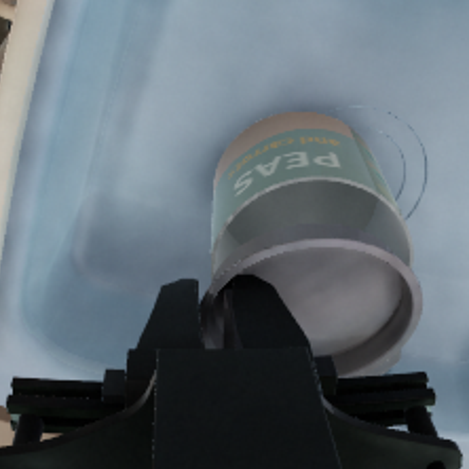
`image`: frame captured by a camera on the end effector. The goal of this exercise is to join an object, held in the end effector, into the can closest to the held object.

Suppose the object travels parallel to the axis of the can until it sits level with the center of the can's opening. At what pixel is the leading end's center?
(305, 284)
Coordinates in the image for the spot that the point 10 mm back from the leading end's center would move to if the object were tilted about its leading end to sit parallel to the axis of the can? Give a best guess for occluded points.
(310, 316)
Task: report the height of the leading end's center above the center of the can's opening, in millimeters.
7 mm
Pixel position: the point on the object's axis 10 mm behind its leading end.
(311, 321)
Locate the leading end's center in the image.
(307, 296)
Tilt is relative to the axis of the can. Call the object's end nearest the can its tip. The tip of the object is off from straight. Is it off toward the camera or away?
toward
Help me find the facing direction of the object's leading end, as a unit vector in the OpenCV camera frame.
[-0.13, -0.51, 0.85]
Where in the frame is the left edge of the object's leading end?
(210, 313)
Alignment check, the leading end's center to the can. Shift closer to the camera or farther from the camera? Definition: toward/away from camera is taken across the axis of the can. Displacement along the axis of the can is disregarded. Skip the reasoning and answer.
closer
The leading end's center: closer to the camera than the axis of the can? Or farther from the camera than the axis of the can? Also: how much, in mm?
farther, 5 mm
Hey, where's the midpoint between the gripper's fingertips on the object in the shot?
(211, 314)
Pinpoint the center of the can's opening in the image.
(313, 268)
